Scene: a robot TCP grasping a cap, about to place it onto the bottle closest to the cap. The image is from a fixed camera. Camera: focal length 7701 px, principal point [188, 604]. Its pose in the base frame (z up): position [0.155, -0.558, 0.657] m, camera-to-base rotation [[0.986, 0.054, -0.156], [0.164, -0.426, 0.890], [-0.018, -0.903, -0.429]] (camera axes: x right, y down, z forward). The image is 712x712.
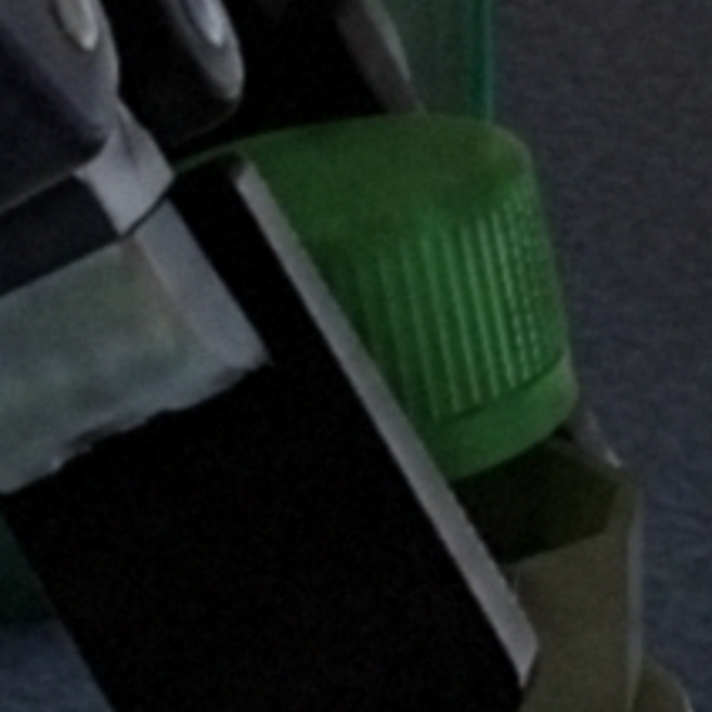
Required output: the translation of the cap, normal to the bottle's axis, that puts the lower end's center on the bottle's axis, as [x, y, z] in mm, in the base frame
[6.6, -1.0, 0.0]
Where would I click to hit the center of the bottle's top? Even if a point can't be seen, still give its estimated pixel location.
[468, 500]
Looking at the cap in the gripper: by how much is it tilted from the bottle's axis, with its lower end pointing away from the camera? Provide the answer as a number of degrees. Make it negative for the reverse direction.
-6
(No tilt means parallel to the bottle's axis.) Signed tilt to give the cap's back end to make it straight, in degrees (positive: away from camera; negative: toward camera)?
-6°
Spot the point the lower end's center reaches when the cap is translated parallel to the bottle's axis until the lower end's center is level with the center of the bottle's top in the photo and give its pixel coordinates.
[357, 488]
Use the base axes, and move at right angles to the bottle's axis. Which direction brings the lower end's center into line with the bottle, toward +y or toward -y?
-y
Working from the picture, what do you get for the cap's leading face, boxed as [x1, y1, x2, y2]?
[139, 356, 577, 516]
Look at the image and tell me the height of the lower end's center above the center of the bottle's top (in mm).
3.4
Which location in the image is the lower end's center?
[357, 434]
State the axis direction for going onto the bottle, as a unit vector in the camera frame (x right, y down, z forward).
[0.02, 0.90, 0.43]
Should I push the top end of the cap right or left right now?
Right
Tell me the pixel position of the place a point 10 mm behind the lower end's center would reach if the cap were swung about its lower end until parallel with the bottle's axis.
[355, 277]
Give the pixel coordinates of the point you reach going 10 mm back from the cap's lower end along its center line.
[325, 273]
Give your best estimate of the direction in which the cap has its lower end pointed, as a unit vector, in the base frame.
[0.19, -0.08, -0.98]
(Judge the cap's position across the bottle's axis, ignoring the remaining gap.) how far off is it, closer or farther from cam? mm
farther, 1.9 mm
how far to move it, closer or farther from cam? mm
closer, 1.9 mm
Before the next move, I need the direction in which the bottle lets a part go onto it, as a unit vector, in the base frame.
[0.00, 0.00, -1.00]
